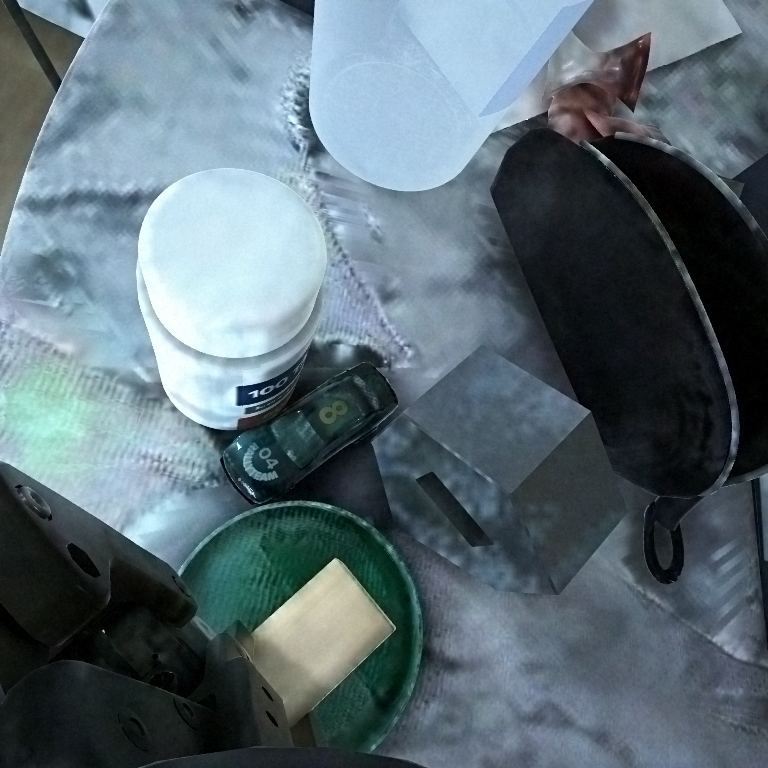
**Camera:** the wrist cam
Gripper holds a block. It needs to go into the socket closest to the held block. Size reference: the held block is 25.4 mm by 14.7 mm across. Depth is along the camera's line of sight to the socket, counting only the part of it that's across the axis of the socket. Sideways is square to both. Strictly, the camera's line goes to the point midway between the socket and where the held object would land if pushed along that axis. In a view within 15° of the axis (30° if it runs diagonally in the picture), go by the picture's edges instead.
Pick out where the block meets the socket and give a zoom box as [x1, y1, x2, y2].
[190, 408, 550, 768]
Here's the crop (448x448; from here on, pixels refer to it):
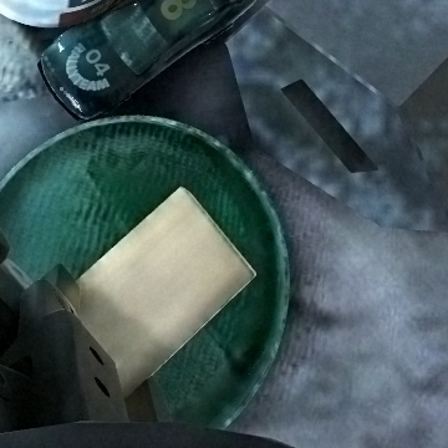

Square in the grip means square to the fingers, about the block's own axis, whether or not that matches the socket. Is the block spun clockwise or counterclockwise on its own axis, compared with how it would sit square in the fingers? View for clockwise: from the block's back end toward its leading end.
counterclockwise

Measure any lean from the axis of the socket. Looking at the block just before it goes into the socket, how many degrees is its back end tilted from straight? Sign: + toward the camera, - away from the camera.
-11°

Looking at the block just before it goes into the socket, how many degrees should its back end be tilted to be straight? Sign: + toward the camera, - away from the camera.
+11°

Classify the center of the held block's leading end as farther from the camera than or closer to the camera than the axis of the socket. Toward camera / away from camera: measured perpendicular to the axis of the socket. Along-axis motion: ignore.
farther

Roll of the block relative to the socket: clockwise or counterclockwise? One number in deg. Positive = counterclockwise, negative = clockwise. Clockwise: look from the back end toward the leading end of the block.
15

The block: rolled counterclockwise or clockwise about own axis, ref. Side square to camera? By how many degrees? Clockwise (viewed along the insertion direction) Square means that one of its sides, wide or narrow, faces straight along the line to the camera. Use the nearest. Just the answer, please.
5 degrees counterclockwise

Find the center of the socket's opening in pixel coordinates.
(327, 127)

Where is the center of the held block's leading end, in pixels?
(220, 230)

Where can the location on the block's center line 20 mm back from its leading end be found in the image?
(153, 292)

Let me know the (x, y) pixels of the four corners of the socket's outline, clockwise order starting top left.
(280, 89), (301, 78), (379, 170), (351, 173)

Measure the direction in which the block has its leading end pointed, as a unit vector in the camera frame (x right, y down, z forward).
[0.75, -0.63, 0.20]

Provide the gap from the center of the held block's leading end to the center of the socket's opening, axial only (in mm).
32.9

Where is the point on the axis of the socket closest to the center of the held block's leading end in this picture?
(226, 226)
